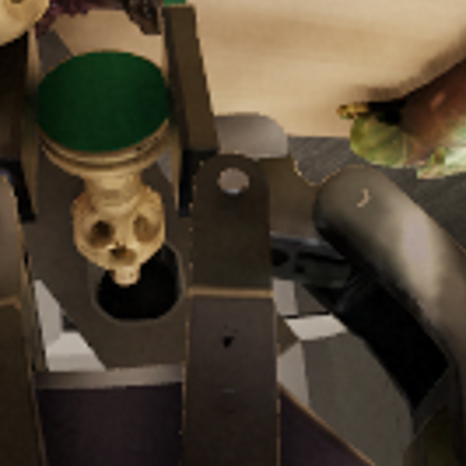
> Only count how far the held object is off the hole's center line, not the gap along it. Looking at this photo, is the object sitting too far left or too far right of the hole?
It's sitting too far left.
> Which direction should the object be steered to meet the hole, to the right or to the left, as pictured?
It should be steered to the right.
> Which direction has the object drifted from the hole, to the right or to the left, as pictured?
It has drifted to the left.
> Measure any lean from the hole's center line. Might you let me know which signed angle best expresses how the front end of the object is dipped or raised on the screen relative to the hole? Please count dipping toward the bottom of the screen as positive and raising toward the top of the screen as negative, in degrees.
+21°
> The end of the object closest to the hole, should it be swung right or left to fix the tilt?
It should be swung left.
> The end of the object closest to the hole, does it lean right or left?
It leans right.
